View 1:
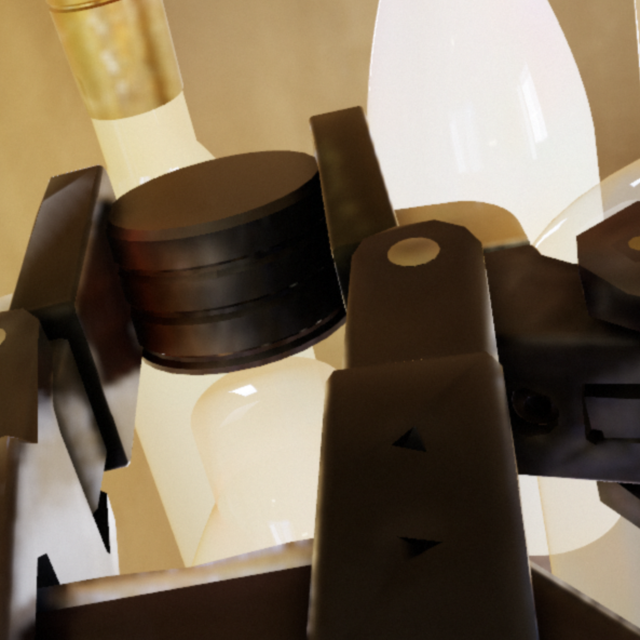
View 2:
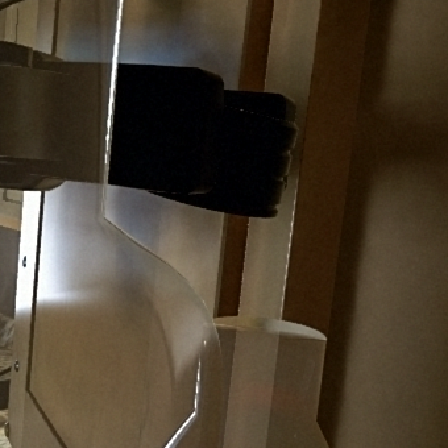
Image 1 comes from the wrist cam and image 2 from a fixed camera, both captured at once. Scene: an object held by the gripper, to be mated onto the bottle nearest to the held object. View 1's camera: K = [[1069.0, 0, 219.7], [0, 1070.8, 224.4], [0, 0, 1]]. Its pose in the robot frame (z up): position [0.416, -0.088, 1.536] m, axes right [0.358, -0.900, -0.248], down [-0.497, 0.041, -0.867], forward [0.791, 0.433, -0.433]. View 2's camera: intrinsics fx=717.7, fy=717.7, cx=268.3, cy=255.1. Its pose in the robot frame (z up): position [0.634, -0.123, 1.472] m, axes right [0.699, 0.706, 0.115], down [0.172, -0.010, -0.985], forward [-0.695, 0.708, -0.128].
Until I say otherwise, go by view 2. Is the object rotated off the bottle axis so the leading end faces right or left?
Left
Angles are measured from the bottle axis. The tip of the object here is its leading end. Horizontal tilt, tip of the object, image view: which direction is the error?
Left
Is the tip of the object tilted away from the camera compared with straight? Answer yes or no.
yes
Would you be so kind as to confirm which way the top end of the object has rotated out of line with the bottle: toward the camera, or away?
Toward
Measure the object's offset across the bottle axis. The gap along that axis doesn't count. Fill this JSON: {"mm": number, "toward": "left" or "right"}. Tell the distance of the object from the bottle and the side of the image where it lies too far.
{"mm": 14.7, "toward": "left"}
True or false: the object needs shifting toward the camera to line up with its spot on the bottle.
True
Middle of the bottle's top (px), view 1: [268, 404]
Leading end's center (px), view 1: [246, 320]
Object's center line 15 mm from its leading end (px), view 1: [219, 215]
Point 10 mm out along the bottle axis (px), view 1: [253, 351]
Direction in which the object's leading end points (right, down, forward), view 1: [0.24, 0.92, 0.30]
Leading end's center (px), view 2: [205, 198]
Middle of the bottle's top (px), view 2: [264, 331]
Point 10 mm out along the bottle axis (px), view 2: [270, 282]
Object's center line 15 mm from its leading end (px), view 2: [222, 125]
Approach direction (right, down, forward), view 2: [-0.11, 0.99, 0.13]
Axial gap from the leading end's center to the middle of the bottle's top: 24.8 mm
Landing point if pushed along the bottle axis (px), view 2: [193, 318]
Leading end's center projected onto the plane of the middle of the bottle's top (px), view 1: [287, 465]
